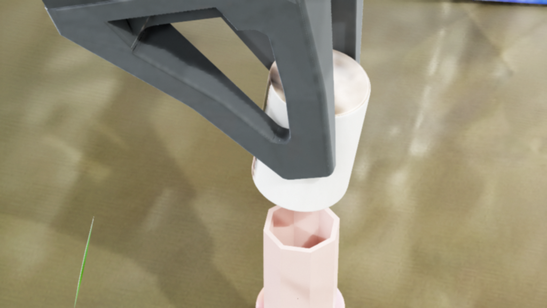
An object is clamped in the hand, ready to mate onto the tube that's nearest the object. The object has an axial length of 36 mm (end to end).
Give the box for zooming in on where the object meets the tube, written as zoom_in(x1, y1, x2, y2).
zoom_in(210, 100, 370, 260)
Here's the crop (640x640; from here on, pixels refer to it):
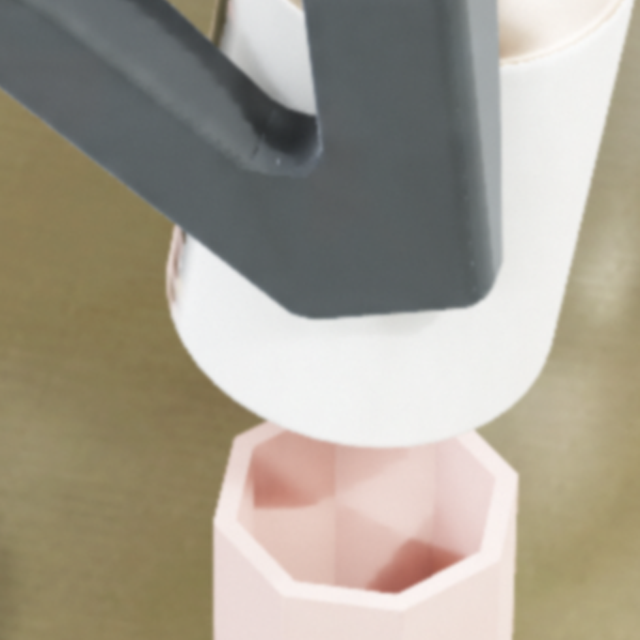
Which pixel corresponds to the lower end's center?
(358, 306)
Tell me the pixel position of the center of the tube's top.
(366, 498)
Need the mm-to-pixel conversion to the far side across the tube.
10.9
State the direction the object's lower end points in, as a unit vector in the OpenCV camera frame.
[-0.13, 0.69, 0.71]
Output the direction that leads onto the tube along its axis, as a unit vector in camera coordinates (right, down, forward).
[0.00, 0.72, 0.70]
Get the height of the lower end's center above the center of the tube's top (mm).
12.5
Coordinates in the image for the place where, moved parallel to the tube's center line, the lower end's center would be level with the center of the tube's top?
(357, 437)
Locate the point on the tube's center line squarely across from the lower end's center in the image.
(368, 367)
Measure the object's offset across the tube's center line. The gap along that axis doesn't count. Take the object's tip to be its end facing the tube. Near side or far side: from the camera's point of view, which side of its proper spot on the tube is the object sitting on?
Far side
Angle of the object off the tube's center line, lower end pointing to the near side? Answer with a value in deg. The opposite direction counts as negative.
-1
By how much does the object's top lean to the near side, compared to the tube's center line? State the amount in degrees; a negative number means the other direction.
1
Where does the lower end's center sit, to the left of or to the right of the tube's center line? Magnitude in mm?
0.7 mm left
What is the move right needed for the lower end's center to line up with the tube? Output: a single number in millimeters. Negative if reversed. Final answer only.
0.7
